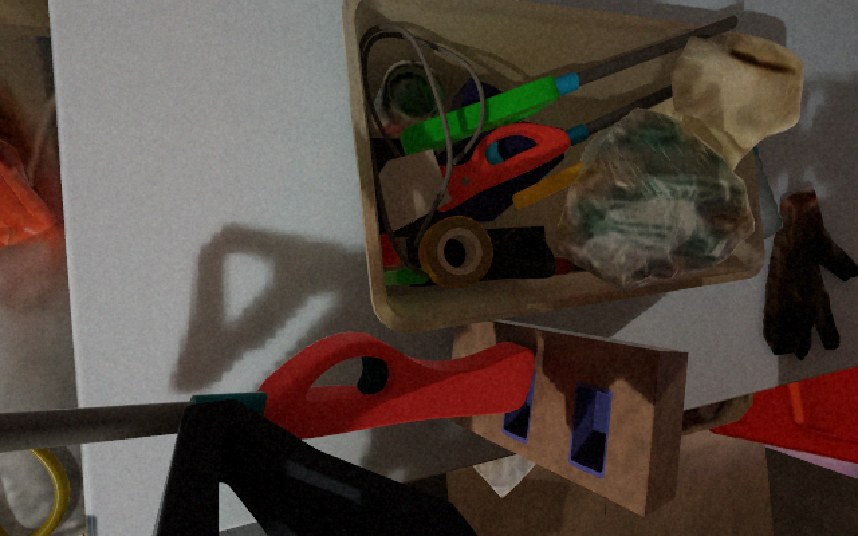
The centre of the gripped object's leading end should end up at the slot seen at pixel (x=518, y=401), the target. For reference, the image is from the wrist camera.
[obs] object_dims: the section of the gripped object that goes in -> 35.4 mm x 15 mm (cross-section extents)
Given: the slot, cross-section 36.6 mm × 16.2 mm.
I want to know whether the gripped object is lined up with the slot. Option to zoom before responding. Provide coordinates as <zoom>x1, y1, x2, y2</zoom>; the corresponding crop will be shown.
<zoom>300, 230, 590, 520</zoom>
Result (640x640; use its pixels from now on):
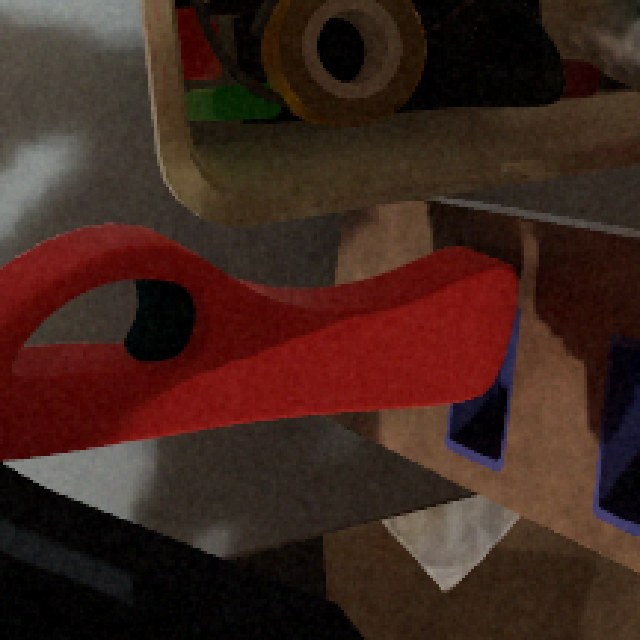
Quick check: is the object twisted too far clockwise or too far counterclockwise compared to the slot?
clockwise
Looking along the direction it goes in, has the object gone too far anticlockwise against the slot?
No
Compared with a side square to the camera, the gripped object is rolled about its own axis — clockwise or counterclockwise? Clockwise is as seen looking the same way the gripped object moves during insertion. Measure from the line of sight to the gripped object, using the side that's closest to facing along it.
clockwise
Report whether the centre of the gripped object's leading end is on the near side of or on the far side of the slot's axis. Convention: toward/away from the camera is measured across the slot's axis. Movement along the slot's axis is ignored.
near side
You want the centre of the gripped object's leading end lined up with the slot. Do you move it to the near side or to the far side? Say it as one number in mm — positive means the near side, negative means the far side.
-5.4
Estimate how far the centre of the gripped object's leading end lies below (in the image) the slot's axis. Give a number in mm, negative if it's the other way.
-14.5
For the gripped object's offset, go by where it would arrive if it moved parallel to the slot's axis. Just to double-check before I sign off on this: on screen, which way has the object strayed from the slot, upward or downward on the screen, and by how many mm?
Upward, 14.5 mm
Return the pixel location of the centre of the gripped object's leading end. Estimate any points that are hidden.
(490, 319)
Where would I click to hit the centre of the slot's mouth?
(482, 379)
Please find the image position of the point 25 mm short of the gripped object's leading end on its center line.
(427, 323)
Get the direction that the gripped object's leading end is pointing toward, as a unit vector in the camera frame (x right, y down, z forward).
[0.76, 0.14, 0.64]
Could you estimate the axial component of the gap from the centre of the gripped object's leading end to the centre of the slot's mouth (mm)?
0.2 mm
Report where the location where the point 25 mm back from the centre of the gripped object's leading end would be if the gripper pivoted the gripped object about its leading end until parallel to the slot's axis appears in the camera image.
(427, 321)
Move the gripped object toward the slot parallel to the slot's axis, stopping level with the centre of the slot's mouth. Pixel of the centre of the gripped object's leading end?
(491, 319)
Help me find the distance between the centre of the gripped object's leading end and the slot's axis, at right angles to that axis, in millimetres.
15.4 mm
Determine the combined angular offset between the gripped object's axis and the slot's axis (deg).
1 deg
